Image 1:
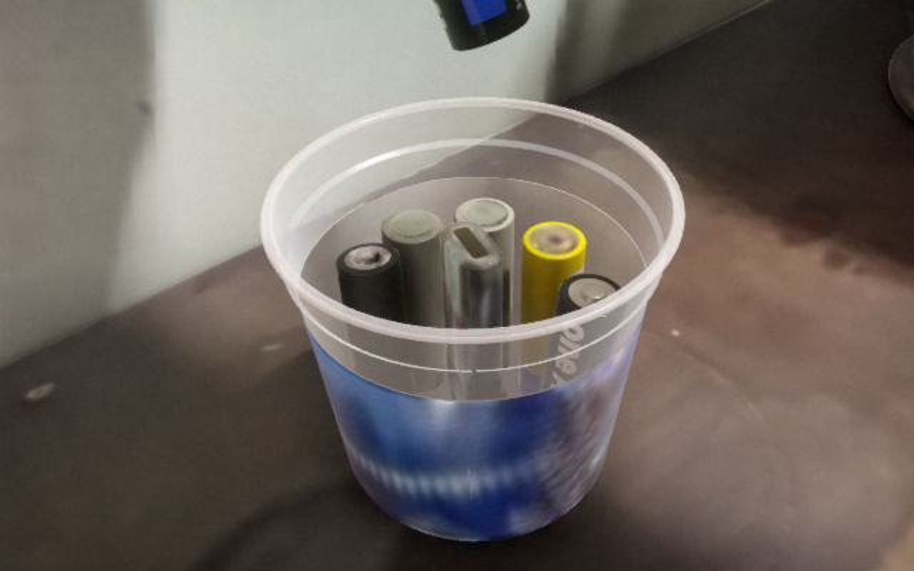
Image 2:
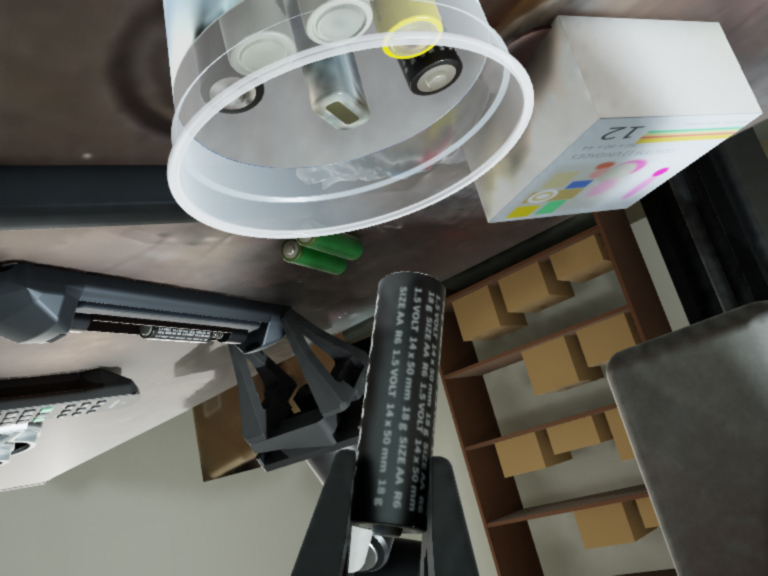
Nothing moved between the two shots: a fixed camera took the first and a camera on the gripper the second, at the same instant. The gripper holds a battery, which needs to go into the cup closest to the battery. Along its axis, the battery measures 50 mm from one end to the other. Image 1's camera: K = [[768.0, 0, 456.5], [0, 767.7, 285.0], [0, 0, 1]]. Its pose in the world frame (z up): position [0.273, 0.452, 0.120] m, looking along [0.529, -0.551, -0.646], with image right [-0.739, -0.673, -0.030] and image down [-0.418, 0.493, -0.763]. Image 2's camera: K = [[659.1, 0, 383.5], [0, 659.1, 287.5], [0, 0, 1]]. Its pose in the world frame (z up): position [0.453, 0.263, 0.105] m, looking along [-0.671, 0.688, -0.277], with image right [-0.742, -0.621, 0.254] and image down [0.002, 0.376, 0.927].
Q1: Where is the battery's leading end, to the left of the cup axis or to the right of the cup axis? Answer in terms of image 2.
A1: Right
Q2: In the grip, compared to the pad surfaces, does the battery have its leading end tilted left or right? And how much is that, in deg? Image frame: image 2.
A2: 2° right
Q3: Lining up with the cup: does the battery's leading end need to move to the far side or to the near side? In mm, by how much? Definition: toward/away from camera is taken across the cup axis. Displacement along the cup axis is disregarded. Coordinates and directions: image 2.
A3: 0.1 mm to the far side
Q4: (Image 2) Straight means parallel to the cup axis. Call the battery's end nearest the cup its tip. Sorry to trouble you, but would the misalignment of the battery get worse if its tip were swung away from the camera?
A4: Yes
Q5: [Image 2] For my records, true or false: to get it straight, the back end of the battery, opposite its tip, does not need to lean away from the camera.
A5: False
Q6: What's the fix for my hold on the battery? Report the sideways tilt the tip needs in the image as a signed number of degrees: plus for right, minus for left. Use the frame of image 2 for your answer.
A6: -20°
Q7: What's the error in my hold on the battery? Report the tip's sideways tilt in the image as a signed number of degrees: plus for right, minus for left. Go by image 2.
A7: 20°
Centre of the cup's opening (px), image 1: (470, 192)
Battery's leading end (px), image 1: (492, 35)
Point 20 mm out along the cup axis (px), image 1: (468, 99)
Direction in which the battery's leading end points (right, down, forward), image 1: [0.38, 0.81, 0.45]
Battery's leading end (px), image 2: (412, 284)
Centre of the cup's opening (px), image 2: (356, 161)
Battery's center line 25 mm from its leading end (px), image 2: (400, 399)
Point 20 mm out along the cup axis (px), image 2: (379, 241)
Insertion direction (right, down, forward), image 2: [-0.25, -0.93, 0.28]
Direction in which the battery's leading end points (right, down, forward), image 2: [0.11, -0.89, 0.44]
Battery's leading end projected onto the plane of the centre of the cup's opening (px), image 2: (375, 155)
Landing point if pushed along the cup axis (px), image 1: (492, 191)
